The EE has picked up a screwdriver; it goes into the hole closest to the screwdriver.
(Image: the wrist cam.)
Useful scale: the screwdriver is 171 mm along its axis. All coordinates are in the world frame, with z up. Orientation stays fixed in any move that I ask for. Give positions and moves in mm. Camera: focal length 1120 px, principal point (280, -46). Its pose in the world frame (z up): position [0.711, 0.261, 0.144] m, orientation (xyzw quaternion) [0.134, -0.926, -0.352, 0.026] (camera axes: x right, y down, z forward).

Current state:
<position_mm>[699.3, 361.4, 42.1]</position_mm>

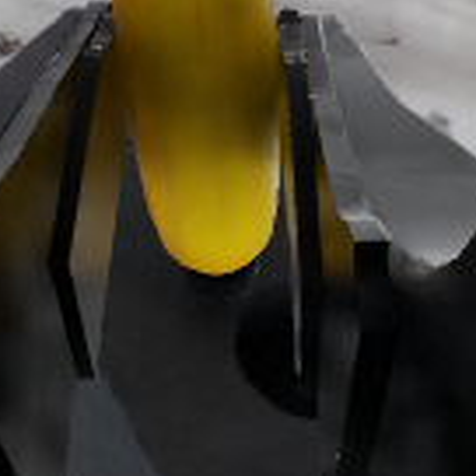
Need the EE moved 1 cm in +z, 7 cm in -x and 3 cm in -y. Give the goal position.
[629.3, 331.4, 52.1]
